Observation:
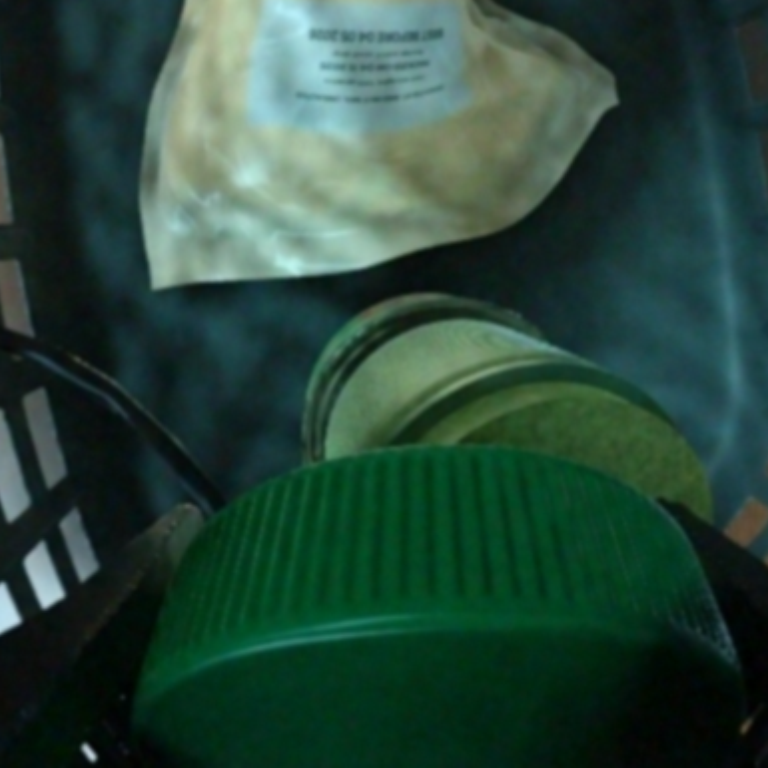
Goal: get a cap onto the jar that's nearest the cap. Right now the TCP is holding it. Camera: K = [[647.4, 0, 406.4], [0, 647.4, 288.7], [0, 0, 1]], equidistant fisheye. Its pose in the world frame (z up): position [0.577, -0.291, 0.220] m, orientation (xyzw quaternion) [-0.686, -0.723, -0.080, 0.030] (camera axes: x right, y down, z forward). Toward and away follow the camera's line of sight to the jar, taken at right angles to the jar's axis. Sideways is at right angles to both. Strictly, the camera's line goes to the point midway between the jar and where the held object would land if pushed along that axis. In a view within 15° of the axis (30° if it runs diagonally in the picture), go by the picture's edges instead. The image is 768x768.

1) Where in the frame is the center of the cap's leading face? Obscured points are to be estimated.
(436, 650)

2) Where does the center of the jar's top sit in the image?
(558, 577)

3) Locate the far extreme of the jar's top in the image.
(613, 688)

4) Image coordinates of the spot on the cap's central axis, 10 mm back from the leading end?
(439, 717)

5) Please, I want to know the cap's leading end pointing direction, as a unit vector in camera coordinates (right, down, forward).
[0.00, -0.39, 0.92]

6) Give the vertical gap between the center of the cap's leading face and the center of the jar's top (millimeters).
17.6 mm

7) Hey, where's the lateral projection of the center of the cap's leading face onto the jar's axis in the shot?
(605, 636)

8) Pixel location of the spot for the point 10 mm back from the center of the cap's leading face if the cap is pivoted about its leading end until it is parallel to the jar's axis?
(454, 699)

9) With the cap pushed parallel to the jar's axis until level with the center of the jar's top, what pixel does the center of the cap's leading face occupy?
(413, 582)

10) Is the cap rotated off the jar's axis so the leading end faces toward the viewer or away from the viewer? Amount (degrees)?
toward, 13.0°

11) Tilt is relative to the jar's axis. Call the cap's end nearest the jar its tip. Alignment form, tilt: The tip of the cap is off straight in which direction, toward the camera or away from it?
The tip is off straight by 13.0° toward the camera.

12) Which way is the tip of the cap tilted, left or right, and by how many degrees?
Right, 16.0 degrees

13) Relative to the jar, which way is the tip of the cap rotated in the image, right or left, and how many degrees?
Right, 16.0 degrees

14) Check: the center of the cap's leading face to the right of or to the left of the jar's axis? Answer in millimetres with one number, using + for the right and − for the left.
-19.6

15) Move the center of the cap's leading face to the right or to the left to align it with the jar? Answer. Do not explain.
right

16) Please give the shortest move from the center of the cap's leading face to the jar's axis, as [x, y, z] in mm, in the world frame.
[0.7, 23.0, 0.0]

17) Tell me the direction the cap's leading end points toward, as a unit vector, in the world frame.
[-0.32, 0.13, -0.94]

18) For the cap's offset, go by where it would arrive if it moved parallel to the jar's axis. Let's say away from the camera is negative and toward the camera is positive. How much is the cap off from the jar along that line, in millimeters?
+12.1 mm

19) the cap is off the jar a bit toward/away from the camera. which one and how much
toward, 12.1 mm
